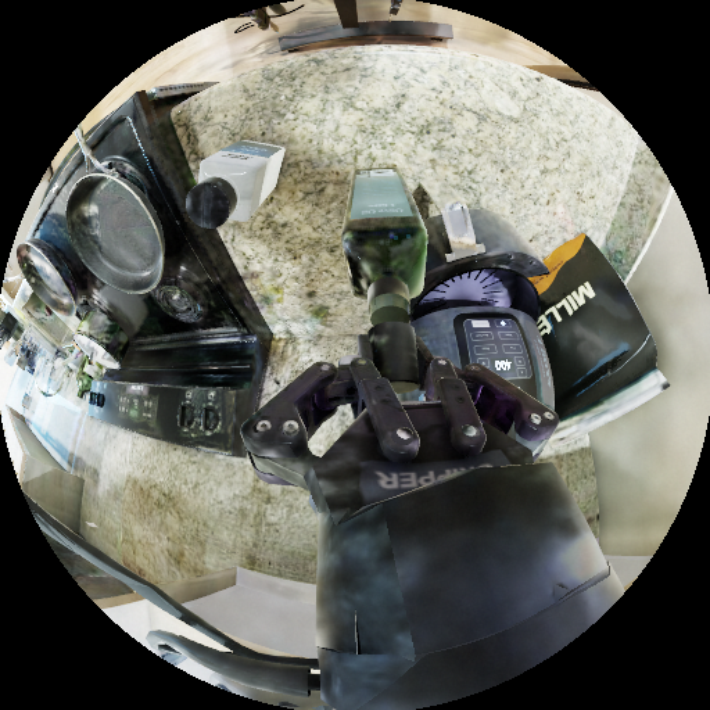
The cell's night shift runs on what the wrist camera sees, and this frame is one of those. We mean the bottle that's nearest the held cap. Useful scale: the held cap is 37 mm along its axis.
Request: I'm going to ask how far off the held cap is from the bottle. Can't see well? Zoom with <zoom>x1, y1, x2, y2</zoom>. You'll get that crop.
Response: <zoom>330, 270, 470, 410</zoom>
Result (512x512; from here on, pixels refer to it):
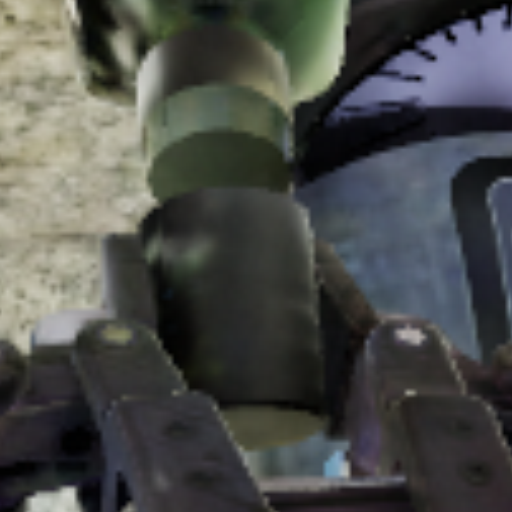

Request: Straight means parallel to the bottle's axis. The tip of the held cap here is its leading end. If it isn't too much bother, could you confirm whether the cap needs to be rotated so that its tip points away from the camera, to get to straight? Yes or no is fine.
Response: Yes

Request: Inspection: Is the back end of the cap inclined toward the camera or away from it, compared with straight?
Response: The back end is inclined 11° away from the camera.

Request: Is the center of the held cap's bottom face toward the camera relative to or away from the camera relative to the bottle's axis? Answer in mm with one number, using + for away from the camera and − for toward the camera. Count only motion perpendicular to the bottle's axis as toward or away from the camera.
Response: -1.6
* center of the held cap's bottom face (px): (223, 229)
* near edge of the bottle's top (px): (216, 128)
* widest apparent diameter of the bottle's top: 145 px
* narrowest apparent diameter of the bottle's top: 95 px
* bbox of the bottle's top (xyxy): [147, 128, 292, 224]
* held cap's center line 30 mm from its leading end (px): (234, 389)
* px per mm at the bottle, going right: 5.3
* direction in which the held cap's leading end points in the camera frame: [0.00, -0.92, 0.38]
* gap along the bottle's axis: 13.3 mm
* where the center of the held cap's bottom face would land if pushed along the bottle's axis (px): (220, 173)
